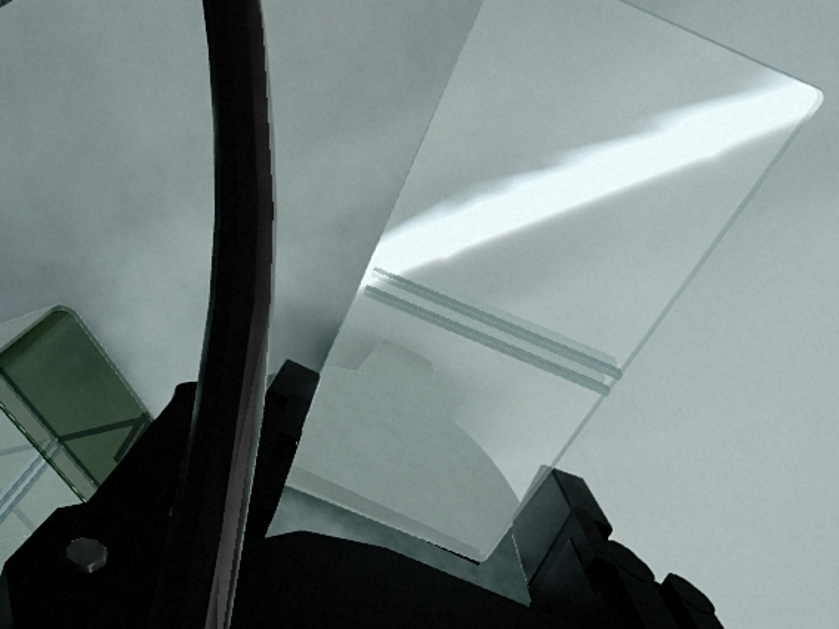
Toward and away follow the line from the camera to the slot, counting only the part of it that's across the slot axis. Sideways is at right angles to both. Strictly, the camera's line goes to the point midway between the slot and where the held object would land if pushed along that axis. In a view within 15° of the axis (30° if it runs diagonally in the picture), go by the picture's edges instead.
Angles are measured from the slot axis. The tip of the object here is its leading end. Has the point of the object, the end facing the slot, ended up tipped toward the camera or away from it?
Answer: Toward the camera
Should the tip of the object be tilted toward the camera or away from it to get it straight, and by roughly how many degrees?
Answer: Away from the camera, 3°
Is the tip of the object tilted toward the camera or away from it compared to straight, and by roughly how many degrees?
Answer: Toward the camera, 3°
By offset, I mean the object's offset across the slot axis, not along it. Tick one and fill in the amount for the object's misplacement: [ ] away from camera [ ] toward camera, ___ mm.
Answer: Toward camera, 5.2 mm
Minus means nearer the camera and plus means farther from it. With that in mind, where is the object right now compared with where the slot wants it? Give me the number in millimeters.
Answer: -5.2 mm
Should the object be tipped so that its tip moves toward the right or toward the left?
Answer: Its tip should move toward the left.
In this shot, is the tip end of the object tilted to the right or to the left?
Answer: It's tilted to the right.
